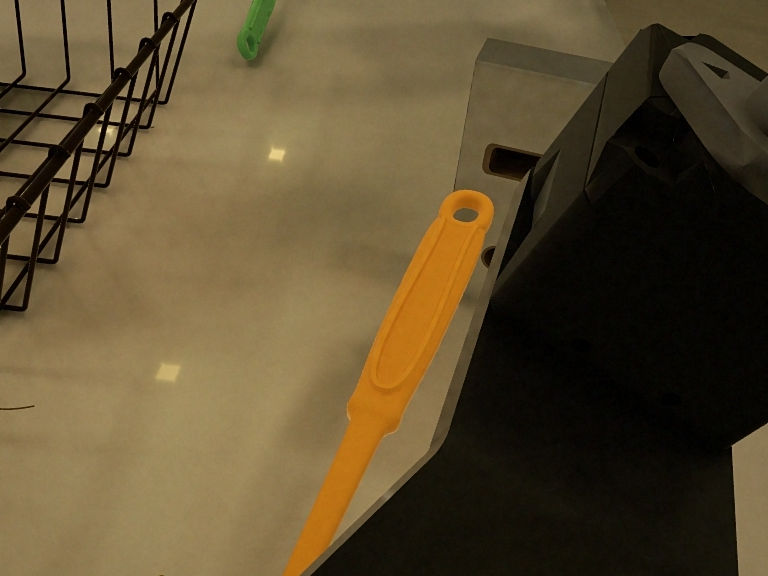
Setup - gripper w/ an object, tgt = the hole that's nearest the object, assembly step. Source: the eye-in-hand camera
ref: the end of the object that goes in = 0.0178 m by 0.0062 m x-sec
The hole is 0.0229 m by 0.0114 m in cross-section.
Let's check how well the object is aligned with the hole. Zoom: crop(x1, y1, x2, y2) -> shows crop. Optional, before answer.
crop(370, 60, 650, 340)
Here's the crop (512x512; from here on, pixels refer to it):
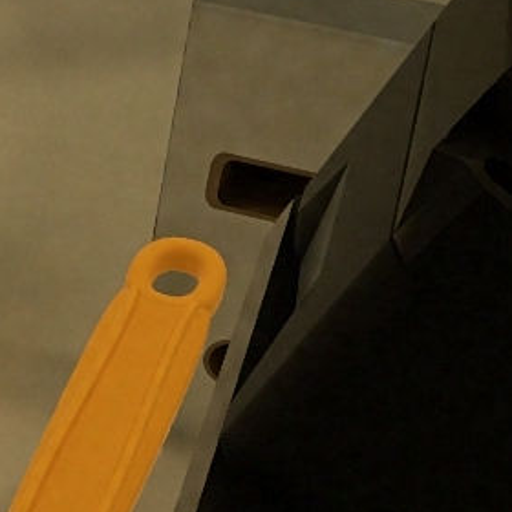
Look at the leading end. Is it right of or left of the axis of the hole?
Left
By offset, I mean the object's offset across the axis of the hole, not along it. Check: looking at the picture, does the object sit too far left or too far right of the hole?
Too far left
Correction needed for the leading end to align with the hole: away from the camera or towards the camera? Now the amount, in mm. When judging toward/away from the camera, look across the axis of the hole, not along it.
Away, 5.0 mm
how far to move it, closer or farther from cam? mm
farther, 5.0 mm
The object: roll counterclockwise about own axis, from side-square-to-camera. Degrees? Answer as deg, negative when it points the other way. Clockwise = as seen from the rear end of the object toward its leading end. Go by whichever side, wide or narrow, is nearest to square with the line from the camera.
12
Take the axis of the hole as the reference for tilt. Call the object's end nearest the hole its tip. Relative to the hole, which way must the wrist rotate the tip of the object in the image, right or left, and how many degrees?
Left, 2 degrees
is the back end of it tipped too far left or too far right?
left
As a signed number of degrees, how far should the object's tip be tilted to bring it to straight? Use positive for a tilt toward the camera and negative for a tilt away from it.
-2°
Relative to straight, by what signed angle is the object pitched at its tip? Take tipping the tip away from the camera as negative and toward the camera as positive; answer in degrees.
+2°
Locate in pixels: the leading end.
[191, 249]
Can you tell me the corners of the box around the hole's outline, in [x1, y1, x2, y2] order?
[217, 161, 327, 224]
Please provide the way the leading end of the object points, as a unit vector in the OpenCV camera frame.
[0.33, -0.62, 0.71]
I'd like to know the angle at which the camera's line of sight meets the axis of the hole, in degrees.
30 degrees
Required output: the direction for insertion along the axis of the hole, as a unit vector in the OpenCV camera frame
[0.30, -0.60, 0.74]
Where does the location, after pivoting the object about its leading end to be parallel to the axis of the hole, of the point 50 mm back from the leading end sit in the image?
[127, 405]
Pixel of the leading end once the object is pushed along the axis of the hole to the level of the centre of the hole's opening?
[229, 156]
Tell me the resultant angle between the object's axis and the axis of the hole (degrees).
3 degrees
